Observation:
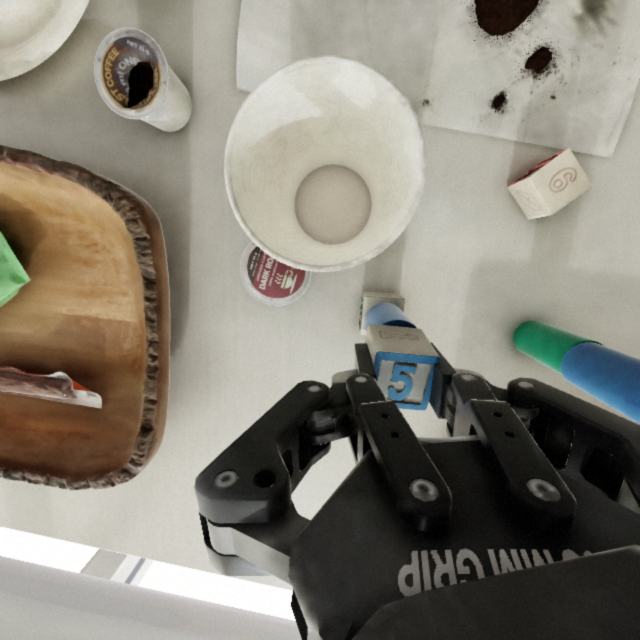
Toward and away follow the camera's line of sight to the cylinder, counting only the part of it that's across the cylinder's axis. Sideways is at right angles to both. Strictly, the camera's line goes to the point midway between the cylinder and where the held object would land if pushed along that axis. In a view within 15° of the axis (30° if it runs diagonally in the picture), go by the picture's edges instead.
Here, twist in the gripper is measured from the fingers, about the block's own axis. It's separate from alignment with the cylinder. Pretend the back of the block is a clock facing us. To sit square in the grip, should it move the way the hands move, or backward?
It should move backward, 7°.
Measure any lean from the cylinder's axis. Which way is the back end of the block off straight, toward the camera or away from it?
Away from the camera, by 11°.
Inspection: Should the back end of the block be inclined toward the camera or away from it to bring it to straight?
The back end should be inclined 11° toward the camera.
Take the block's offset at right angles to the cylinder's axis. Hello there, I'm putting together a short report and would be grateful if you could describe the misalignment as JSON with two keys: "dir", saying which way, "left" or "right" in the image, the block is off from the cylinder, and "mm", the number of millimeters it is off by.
{"dir": "left", "mm": 4.6}
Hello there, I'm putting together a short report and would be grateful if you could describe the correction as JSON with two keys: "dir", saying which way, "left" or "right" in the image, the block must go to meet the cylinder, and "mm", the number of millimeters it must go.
{"dir": "right", "mm": 4.6}
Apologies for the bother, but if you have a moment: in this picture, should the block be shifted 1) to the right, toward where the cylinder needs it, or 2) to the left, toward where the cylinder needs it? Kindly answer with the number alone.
1
